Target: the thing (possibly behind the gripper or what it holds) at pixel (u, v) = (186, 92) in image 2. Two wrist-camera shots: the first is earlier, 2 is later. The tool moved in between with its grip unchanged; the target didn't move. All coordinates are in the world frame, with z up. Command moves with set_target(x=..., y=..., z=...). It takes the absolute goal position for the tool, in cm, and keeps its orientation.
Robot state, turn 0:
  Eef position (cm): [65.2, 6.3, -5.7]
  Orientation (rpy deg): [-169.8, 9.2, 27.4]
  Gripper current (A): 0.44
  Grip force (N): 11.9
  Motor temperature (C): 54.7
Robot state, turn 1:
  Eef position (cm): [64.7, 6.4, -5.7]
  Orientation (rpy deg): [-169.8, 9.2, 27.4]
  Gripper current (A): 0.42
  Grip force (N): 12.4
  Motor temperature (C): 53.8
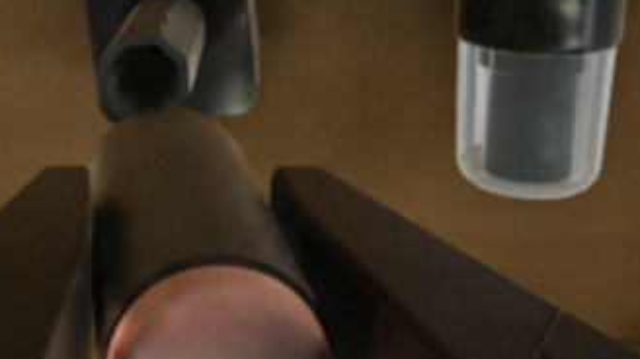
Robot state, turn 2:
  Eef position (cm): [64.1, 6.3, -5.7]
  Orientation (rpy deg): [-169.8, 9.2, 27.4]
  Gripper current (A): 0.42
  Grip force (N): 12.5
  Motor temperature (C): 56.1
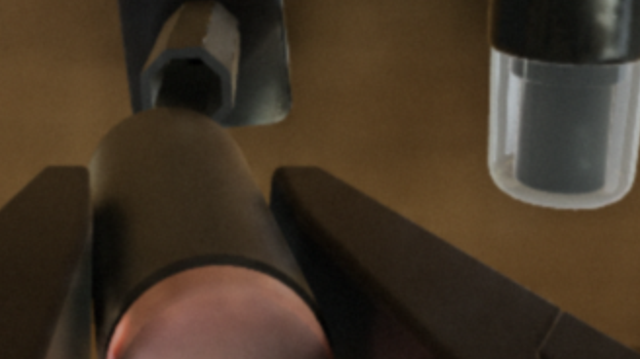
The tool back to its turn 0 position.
set_target(x=65.2, y=6.3, z=-5.7)
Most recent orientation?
[-169.8, 9.2, 27.4]
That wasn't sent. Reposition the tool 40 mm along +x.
set_target(x=68.1, y=6.3, z=-5.7)
